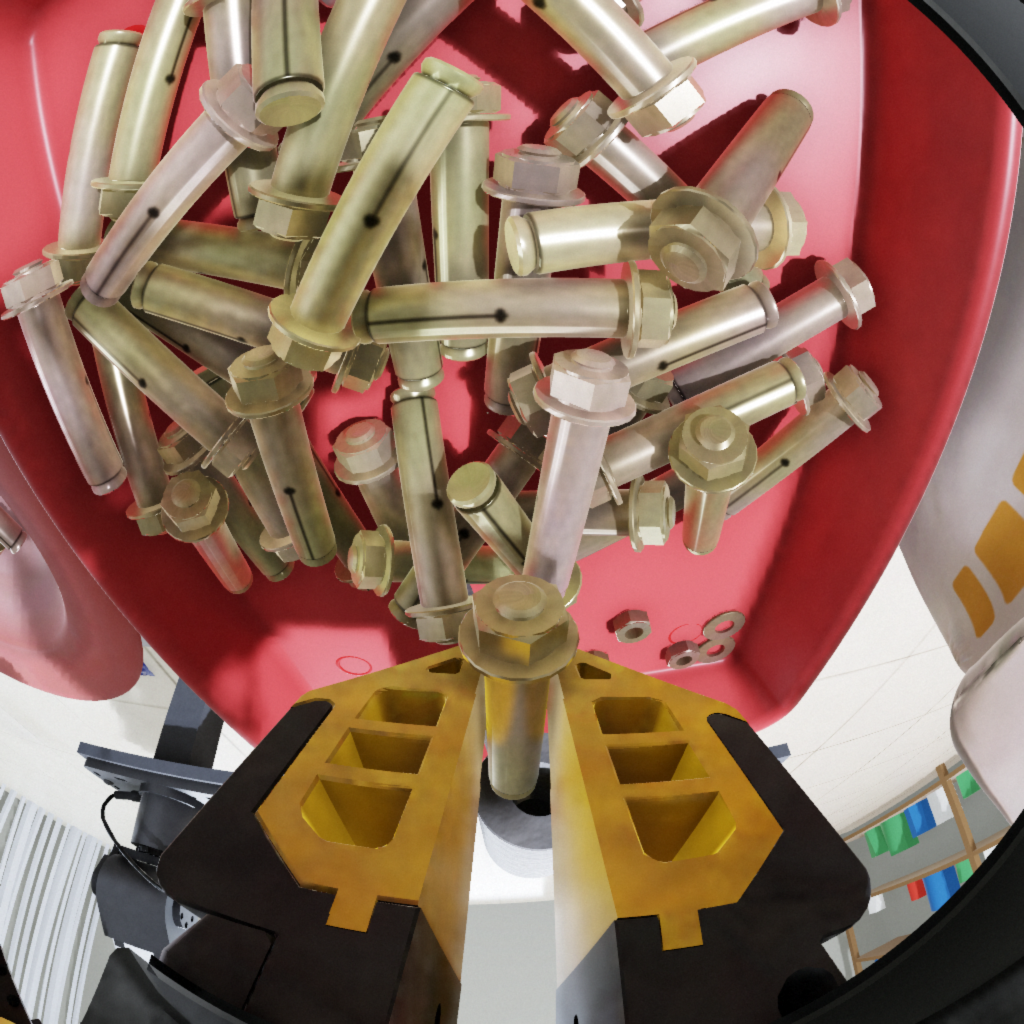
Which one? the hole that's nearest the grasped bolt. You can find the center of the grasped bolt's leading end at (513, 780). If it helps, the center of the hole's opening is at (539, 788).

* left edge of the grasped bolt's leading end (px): (489, 778)
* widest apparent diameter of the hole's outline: 60 px
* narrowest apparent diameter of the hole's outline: 54 px
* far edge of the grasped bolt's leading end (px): (515, 761)
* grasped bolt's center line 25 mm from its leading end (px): (515, 725)
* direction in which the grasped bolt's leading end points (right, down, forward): [-0.01, 0.84, 0.55]
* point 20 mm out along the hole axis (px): (544, 761)
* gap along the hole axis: 10.9 mm
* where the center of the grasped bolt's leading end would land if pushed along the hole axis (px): (513, 794)
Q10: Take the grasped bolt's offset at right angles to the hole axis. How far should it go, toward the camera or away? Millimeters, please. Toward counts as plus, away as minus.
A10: -2.0 mm
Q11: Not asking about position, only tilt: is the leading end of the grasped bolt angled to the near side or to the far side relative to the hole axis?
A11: near side
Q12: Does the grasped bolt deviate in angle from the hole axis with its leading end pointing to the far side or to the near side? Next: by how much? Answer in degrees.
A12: 7.6° to the near side
